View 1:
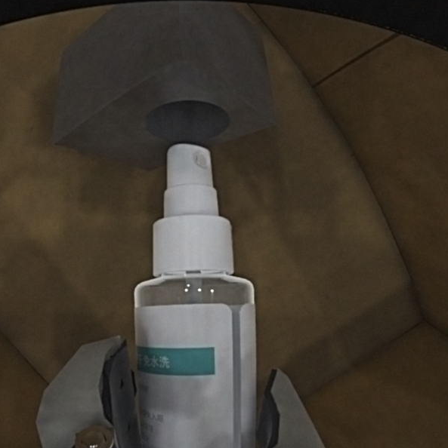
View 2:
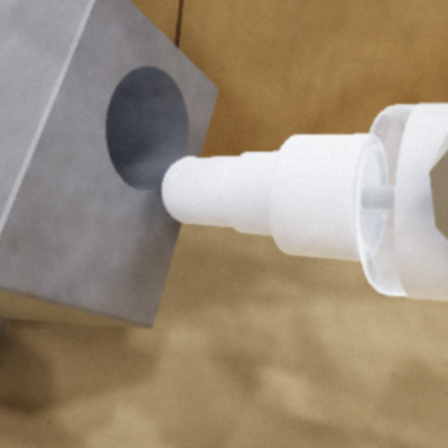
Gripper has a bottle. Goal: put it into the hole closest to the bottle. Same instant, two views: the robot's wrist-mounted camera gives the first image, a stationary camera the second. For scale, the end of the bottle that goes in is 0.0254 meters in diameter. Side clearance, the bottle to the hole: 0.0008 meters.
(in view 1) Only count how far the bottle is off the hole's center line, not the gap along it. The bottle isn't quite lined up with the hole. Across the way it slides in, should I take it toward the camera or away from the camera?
toward
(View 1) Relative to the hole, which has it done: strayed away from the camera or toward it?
away
